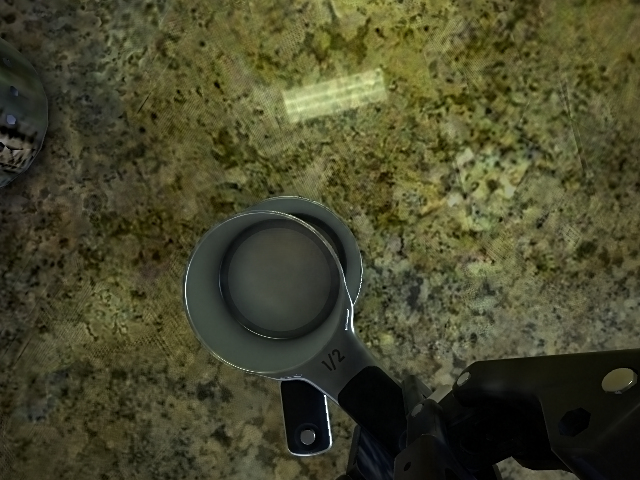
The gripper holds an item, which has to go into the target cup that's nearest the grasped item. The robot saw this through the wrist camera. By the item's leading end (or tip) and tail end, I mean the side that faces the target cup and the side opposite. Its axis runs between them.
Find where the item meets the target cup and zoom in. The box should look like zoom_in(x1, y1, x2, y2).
zoom_in(130, 160, 430, 460)
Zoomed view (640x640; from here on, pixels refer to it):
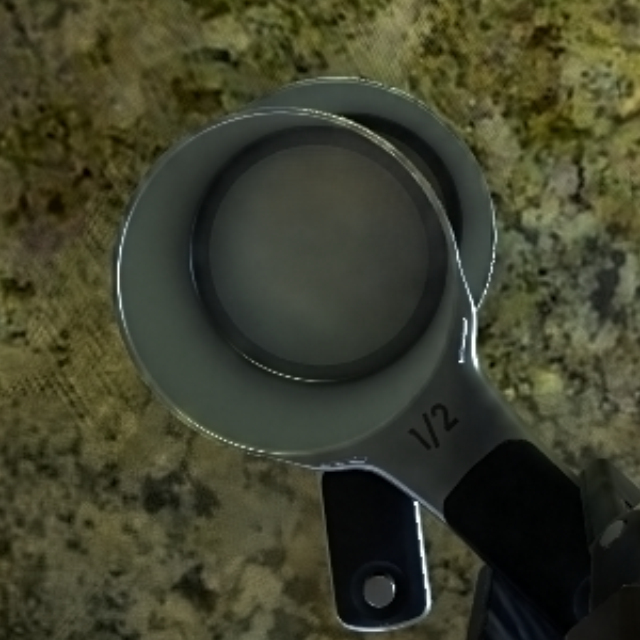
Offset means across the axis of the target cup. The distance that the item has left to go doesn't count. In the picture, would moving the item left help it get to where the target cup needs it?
No
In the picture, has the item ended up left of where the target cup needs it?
Yes
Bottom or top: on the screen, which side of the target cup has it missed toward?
bottom
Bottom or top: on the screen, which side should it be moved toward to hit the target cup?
top
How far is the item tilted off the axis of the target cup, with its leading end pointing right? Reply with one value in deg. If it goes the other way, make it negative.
5
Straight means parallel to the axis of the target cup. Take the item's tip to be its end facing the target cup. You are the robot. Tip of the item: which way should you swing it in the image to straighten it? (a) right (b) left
b
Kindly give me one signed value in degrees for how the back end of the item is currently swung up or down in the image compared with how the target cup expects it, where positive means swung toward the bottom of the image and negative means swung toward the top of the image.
+4°
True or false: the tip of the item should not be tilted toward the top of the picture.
True
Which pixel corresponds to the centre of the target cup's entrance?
(336, 235)
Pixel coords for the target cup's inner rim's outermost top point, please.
(336, 80)
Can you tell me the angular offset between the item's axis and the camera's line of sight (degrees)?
16°
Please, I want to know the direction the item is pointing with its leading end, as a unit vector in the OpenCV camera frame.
[0.09, -0.06, 0.99]
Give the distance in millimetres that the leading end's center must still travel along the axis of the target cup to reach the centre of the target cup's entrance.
Can't tell exactly when looking along the axis: probably 12 to 33 mm. A look from the side would settle it.
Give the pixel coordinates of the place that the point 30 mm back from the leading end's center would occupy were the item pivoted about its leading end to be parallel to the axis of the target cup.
(299, 270)
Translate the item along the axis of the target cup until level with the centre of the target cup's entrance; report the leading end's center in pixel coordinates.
(324, 249)
